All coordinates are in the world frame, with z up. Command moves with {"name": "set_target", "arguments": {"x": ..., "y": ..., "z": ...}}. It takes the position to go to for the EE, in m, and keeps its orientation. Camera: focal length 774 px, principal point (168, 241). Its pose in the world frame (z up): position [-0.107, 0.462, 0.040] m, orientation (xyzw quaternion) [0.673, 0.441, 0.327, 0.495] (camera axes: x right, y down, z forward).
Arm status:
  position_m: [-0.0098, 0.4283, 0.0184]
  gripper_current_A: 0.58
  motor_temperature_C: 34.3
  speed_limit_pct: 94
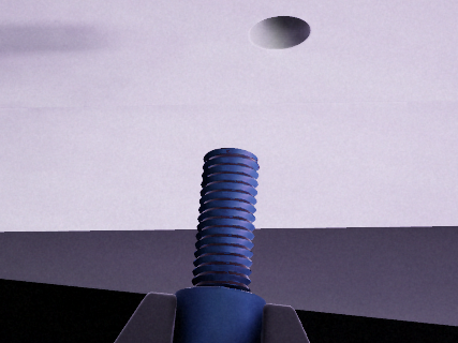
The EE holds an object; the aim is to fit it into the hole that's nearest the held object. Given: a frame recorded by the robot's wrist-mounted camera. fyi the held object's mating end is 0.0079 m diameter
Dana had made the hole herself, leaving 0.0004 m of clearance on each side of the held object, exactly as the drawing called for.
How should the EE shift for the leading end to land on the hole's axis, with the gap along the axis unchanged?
{"name": "set_target", "arguments": {"x": -0.0071, "y": 0.4354, "z": 0.0184}}
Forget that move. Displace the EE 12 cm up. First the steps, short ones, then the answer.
Now at [-0.0098, 0.4283, 0.0184]
Move by [0.0000, 0.0000, 0.1200]
x: -0.0098 + 0.0000 = -0.0098
y: 0.4283 + 0.0000 = 0.4283
z: 0.0184 + 0.1200 = 0.1384
So: {"name": "set_target", "arguments": {"x": -0.0098, "y": 0.4283, "z": 0.1384}}
